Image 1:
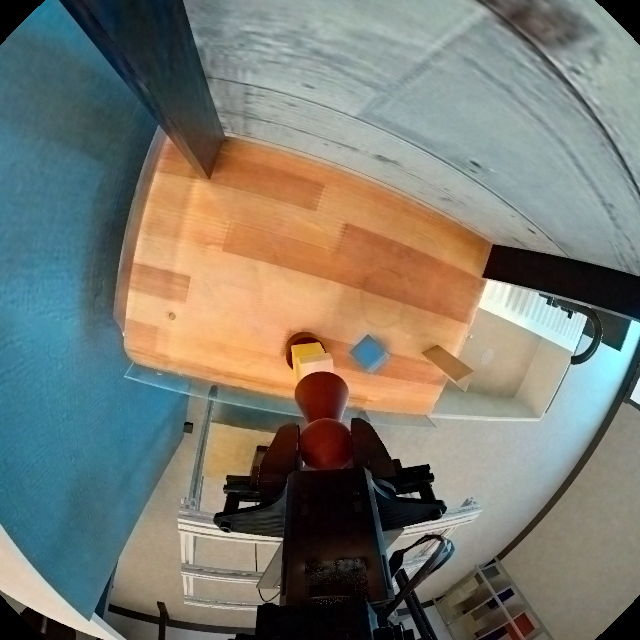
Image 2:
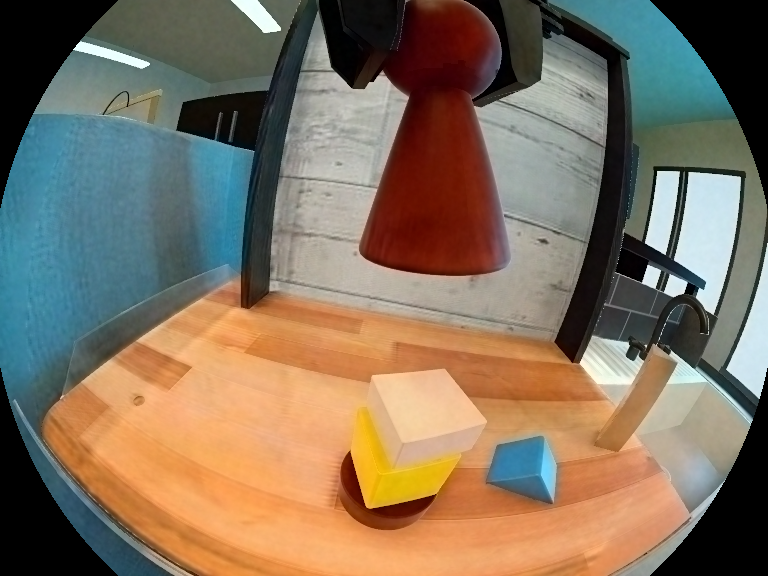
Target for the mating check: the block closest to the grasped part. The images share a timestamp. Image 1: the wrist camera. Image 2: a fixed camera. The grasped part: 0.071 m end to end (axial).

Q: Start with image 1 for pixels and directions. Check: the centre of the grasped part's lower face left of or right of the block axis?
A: left
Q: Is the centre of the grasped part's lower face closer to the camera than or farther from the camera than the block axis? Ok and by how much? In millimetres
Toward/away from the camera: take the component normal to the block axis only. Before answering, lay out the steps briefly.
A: Image 1: leading end at [321, 394], block at [318, 375]
Image 2: leading end at [435, 253], block at [428, 398]
Let g be the gap along the axis, d the offset away from image 1's camera, and s the offset to the right in image 1
s ≈ -2.7 mm
In image 1 it looks 13.5 mm out along the axis: 0.52 g + 0.86 d + 0.01 s = 13.5
In image 2 it looks 34.9 mm out along the axis: 0.77 g - 0.38 d + 0.52 s = 34.9
Solving: g = 42.3 mm, d = -9.8 mm
So: closer, 9.8 mm
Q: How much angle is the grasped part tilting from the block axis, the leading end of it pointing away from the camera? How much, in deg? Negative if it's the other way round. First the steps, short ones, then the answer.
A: Leading end at [321, 394]
50 mm back along its center line: [325, 439]
If it were straight, that would be at [339, 439]
The difference has a component of 3.9 px closer to the camera
At about 1.22 px/mm, that's 3.9 / 1.22 = 3.2 mm
Its back end leans asin(3.2 / 50) = 4° that way, so its leading end points farther from the camera
So: 4
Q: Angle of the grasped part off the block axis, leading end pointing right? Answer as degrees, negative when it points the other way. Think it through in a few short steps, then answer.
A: Leading end at [321, 394]
50 mm back along its center line: [325, 439]
If it were straight, that would be at [339, 439]
The difference has a component of 13.2 px left
At about 1.73 px/mm, that's 13.2 / 1.73 = 7.6 mm
Its back end leans asin(7.6 / 50) = 9° that way, so its leading end points right
So: 9
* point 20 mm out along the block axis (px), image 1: [322, 387]
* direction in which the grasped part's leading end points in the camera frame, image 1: [-0.03, -0.30, 0.95]
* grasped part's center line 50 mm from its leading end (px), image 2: [438, 66]
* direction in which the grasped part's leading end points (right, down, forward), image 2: [-0.01, 0.93, 0.36]
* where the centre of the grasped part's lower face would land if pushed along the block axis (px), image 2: [402, 382]
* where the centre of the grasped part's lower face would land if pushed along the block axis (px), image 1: [311, 367]
